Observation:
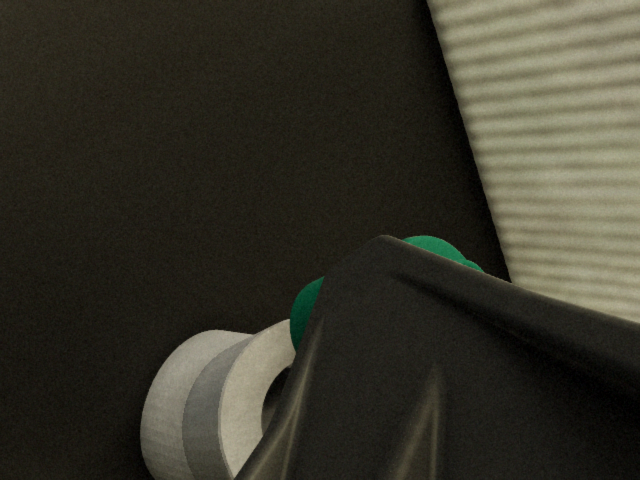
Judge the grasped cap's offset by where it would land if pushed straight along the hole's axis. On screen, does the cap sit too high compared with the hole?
Yes

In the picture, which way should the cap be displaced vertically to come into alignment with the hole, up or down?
Down

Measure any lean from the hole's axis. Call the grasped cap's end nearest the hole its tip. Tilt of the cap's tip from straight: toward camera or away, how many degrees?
Toward, 13°

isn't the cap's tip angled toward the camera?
yes
